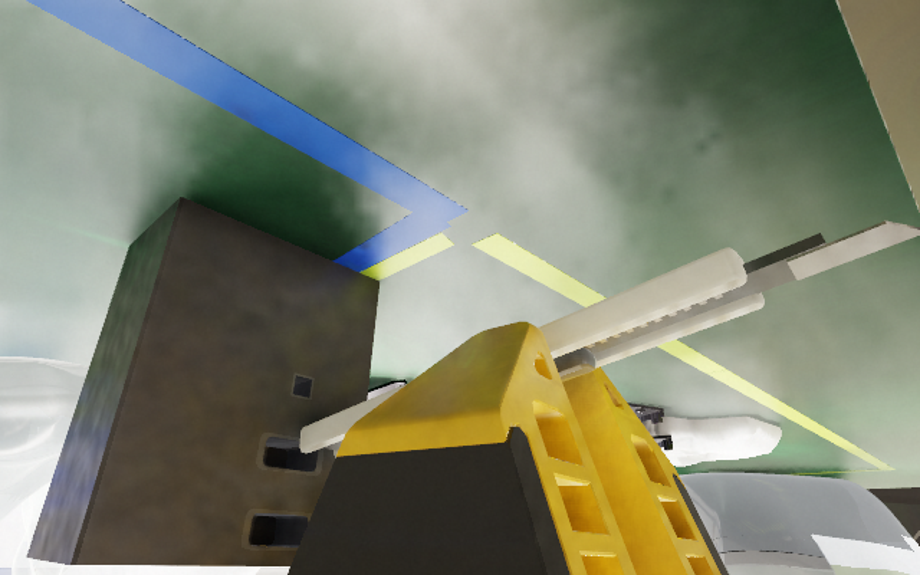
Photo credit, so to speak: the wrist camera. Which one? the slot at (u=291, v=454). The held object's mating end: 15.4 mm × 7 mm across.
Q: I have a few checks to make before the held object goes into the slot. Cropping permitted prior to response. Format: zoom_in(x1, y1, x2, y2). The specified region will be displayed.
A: zoom_in(220, 340, 410, 530)
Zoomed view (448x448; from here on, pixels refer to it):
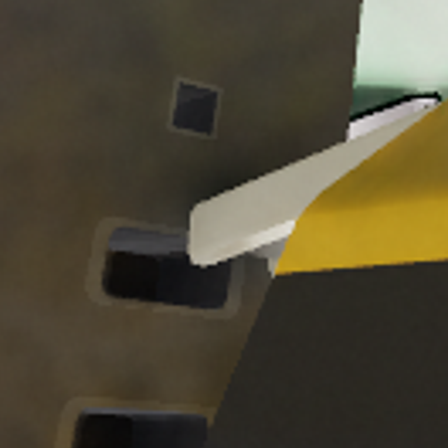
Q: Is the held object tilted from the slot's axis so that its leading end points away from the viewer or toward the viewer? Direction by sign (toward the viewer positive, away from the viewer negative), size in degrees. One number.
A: 7.6
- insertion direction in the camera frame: [-0.72, 0.27, 0.64]
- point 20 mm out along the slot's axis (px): (270, 253)
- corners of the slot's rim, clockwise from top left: (111, 224), (234, 245), (225, 312), (99, 295)
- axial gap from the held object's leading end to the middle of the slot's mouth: 2 mm
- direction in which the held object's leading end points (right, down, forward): [-0.77, 0.39, 0.50]
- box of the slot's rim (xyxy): [99, 224, 234, 312]
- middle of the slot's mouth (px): (169, 269)
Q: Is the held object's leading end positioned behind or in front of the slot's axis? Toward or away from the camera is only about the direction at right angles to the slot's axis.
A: behind
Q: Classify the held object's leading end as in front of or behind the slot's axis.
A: behind
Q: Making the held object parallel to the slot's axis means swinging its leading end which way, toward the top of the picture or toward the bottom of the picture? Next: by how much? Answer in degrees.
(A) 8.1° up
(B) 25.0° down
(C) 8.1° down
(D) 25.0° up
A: A
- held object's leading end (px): (237, 246)
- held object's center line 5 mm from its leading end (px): (265, 235)
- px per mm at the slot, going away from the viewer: 8.0
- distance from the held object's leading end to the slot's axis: 8 mm
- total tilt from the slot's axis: 11.1°
